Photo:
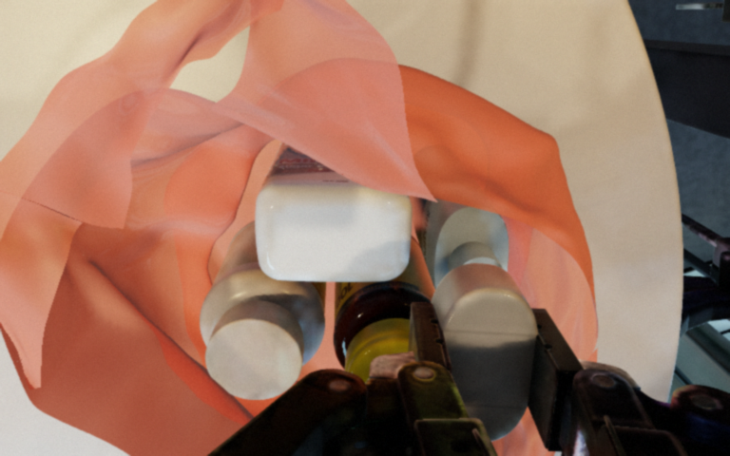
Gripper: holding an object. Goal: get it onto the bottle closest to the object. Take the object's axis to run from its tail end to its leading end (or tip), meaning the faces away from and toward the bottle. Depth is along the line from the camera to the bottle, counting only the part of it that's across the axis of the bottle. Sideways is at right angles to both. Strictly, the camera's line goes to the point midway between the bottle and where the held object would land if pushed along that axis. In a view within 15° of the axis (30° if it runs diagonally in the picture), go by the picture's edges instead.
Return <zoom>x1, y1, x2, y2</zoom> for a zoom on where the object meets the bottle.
<zoom>330, 170, 600, 440</zoom>
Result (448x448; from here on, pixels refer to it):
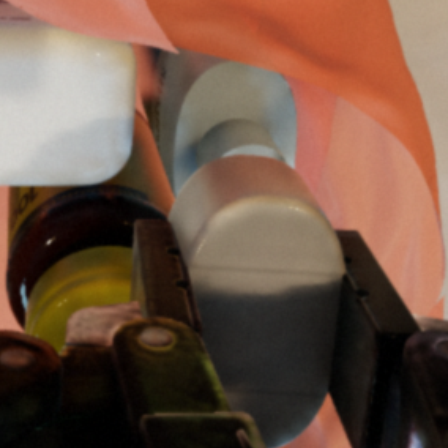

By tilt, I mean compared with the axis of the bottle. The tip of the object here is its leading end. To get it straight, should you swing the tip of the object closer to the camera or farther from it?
closer

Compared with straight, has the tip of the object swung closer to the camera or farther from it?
farther

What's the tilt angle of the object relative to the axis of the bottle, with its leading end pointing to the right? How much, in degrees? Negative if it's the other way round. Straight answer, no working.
0.0

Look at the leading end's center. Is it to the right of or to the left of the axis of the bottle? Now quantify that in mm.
Left, 9.3 mm

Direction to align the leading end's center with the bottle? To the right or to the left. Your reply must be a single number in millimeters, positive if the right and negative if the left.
9.3

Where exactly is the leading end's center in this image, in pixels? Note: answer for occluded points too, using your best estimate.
[236, 274]

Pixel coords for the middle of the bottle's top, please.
[249, 183]

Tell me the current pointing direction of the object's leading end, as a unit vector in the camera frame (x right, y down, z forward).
[0.02, -0.26, 0.96]

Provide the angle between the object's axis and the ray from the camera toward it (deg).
27.5 deg

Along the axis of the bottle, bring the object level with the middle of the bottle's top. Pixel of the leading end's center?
[202, 186]

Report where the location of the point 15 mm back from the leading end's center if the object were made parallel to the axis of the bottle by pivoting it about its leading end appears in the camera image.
[256, 324]
